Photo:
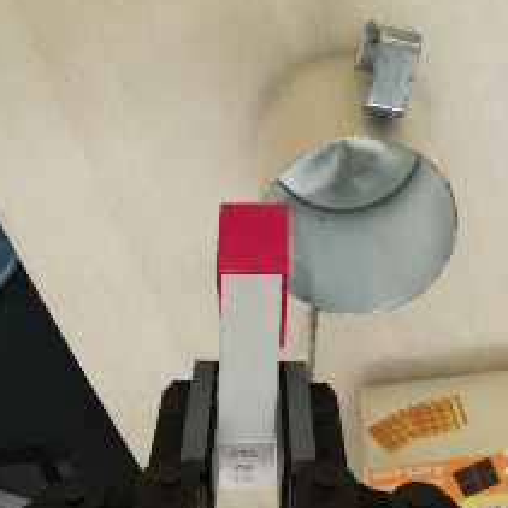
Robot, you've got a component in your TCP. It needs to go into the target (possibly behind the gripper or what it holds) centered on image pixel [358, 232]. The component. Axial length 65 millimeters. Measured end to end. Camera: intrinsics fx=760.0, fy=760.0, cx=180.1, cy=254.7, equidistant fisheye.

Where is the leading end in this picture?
[254, 246]
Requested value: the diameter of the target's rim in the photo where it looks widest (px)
195 px
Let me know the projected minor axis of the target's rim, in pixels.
173 px
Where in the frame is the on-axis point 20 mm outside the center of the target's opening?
[364, 265]
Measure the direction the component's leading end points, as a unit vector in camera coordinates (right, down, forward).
[0.08, -0.81, 0.58]
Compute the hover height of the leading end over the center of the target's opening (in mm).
21 mm
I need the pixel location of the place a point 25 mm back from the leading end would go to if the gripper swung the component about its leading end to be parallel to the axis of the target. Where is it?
[250, 294]
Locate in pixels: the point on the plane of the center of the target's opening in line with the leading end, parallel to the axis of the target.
[258, 212]
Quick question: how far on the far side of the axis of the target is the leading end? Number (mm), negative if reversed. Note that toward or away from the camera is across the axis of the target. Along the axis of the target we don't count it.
-8
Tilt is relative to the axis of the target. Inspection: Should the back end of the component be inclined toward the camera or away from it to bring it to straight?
The back end should be inclined 24.5° toward the camera.
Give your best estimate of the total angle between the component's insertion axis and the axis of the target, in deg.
24.5°
